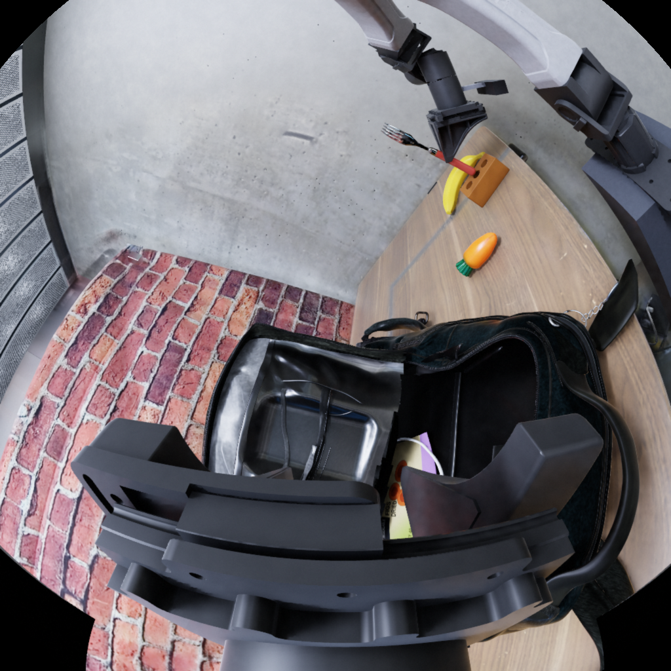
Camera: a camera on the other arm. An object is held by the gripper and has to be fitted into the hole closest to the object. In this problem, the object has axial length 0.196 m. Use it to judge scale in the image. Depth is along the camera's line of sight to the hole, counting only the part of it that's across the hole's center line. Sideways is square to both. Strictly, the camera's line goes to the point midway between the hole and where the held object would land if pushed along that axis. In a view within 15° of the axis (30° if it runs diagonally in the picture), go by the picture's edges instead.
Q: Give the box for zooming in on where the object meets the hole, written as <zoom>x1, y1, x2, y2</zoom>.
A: <zoom>410, 120, 510, 220</zoom>
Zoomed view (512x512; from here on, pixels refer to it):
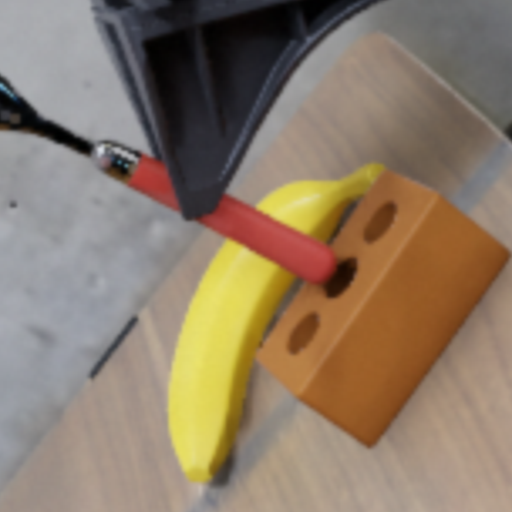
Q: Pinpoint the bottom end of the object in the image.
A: [331, 271]
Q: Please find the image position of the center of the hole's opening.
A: [341, 277]
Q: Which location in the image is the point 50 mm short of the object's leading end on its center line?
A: [219, 208]
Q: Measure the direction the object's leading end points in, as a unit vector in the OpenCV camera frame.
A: [0.93, 0.34, 0.13]
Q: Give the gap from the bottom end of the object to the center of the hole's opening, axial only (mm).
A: 4.5 mm
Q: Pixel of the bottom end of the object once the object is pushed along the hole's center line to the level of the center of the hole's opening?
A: [340, 278]
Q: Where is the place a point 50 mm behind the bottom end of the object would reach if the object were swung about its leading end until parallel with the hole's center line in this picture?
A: [228, 200]
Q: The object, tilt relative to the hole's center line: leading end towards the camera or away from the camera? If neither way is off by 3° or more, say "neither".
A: towards
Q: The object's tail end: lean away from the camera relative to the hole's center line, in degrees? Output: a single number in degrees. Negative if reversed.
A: 5
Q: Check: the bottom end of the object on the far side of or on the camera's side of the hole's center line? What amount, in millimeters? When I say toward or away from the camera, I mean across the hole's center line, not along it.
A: Unclear from this view: probably between 7.0 mm to the camera's side and 7.0 mm to the far side. I'd look again from closer, or from another side.
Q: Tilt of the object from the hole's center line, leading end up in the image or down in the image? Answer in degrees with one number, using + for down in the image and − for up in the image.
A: -6
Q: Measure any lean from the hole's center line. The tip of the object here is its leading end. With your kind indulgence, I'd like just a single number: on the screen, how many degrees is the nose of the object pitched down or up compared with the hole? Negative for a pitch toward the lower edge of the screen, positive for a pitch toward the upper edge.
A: +6°
